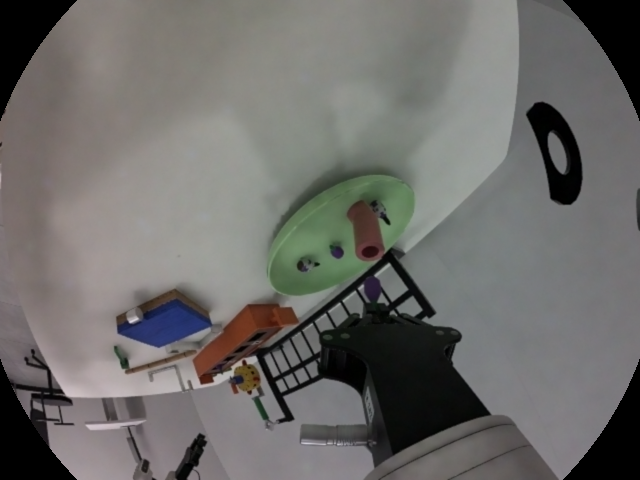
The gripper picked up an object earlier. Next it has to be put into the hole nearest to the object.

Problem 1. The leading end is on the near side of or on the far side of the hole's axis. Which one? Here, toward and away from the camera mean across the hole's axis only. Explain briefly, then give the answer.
Leading end at (371, 279), hole at (370, 252)
Gap along the axis ≈ 28.0 mm
Pushed straight in, it lands at (368, 256)
Its miss has a component of 3.6 px to the far side
Scale that way ≈ 0.68 px/mm
Offset = 3.6 / 0.68 = 5.3 mm
Answer: Far side
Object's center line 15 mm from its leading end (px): (373, 293)
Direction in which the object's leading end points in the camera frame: [0.04, -0.71, 0.70]
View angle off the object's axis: 55 degrees
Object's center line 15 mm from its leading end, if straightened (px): (373, 293)
